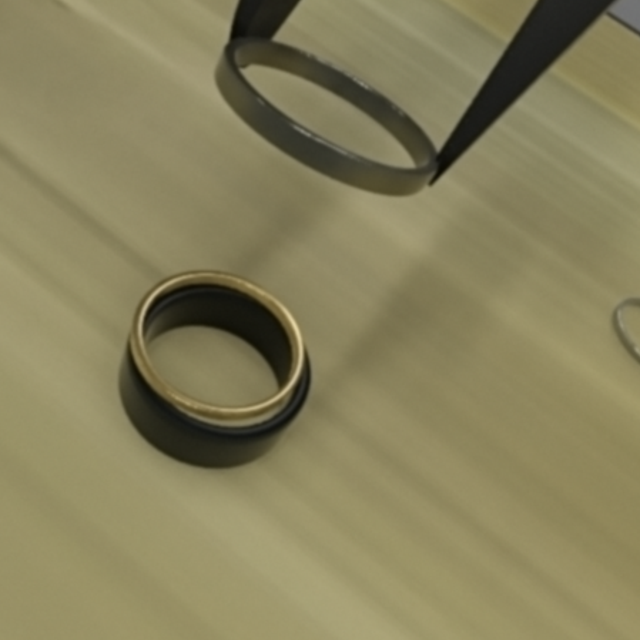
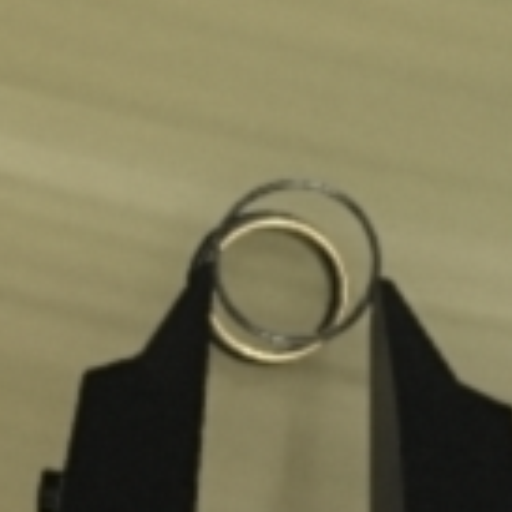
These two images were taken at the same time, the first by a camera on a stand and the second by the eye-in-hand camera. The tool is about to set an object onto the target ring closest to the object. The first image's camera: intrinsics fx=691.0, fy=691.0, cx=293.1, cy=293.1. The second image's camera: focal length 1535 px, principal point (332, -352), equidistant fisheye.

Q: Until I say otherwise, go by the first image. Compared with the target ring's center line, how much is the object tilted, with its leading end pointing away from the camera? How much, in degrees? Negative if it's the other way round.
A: -13
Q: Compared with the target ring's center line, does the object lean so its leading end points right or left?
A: left
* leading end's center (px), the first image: (323, 124)
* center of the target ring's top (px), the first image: (222, 336)
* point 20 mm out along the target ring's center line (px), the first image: (275, 220)
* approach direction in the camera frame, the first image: [-0.34, 0.62, 0.71]
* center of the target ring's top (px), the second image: (276, 289)
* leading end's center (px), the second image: (295, 261)
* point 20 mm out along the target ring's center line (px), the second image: (288, 271)
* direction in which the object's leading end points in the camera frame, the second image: [-0.07, 0.30, 0.95]
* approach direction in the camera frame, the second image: [-0.11, 0.51, 0.85]
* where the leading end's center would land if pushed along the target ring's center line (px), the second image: (274, 291)
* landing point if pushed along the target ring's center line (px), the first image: (225, 335)
